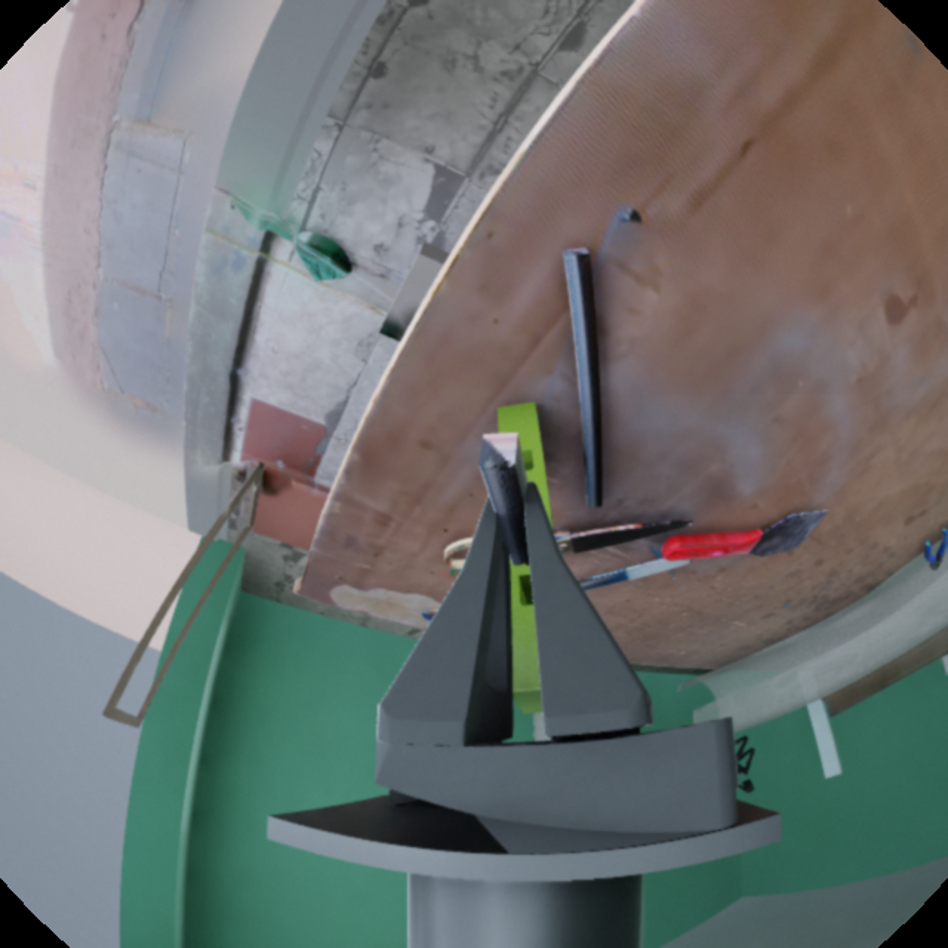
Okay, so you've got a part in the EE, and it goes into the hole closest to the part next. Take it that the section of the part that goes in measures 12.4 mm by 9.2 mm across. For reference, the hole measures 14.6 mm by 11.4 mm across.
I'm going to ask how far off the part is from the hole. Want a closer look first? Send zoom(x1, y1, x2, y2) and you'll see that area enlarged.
zoom(460, 450, 630, 620)
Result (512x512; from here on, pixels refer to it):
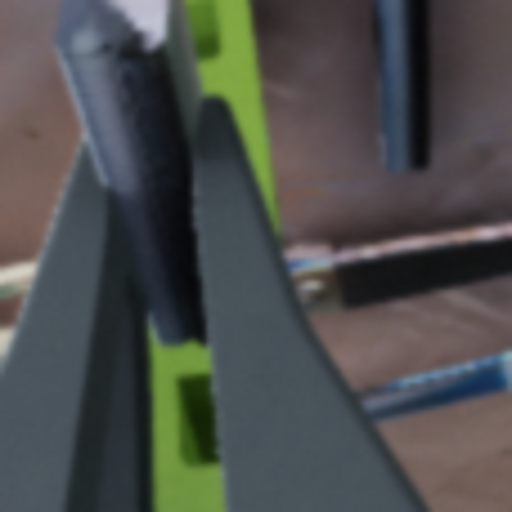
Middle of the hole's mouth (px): [218, 417]
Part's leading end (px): [195, 303]
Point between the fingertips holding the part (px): [161, 138]
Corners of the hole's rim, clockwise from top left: [176, 376], [255, 367], [263, 459], [181, 467]
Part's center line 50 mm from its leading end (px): [129, 39]
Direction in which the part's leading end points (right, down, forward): [0.21, 0.62, 0.76]
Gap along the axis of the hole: 31.8 mm
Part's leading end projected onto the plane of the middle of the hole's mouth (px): [223, 416]
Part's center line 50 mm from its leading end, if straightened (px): [125, 21]
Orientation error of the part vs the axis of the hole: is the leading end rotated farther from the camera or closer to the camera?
Farther
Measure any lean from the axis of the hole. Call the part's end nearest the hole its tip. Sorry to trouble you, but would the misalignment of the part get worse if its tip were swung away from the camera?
Yes
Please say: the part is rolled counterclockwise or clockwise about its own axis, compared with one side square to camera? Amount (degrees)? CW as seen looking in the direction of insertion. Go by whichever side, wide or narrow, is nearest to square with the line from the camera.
Clockwise, 16°
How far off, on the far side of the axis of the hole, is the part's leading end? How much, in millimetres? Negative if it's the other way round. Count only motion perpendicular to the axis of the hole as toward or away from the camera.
-0.1
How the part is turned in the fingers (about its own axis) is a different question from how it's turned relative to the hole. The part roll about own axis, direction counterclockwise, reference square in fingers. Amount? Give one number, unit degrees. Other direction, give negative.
-7
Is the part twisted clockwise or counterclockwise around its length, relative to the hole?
Clockwise
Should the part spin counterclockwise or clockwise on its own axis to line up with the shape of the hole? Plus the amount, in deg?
Counterclockwise, 8°
